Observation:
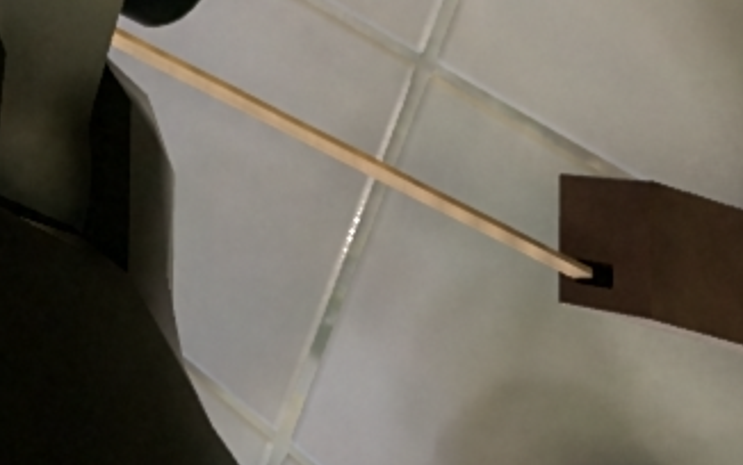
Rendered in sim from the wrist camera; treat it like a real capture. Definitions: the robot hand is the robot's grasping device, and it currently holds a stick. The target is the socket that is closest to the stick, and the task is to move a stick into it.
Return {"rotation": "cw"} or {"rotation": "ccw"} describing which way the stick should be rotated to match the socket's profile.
{"rotation": "cw"}
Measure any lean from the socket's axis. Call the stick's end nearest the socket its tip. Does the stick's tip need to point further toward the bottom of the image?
No
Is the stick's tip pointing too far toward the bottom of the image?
Yes
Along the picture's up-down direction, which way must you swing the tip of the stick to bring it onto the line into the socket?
Upward
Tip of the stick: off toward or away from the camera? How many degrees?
Toward, 2°
